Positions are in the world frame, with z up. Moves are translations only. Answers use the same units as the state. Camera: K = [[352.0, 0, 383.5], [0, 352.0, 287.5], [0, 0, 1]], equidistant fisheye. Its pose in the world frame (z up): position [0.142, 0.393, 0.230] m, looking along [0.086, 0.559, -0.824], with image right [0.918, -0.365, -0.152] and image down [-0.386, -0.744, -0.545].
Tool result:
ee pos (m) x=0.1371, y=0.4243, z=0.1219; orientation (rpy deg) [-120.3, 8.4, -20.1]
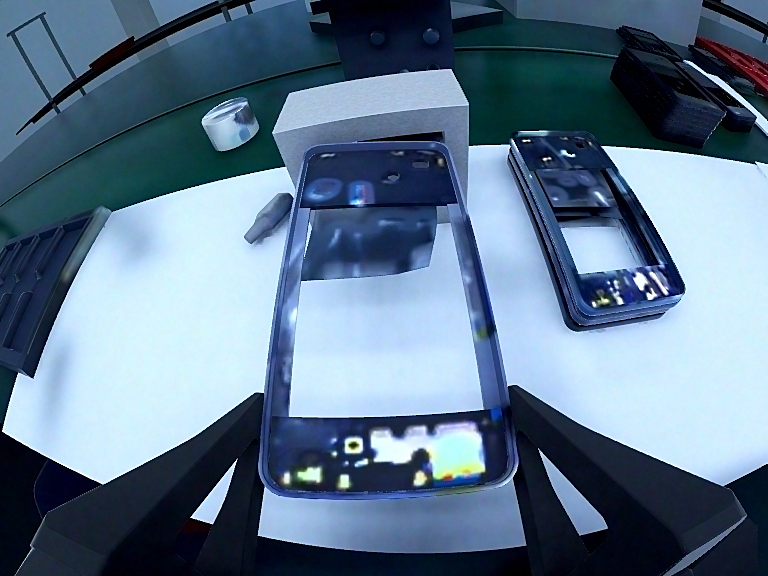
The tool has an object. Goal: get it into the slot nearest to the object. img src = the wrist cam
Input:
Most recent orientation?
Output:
[-120.3, 8.4, -20.1]

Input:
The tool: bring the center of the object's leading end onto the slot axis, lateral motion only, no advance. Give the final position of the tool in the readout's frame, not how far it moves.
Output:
x=0.1363, y=0.4246, z=0.1181
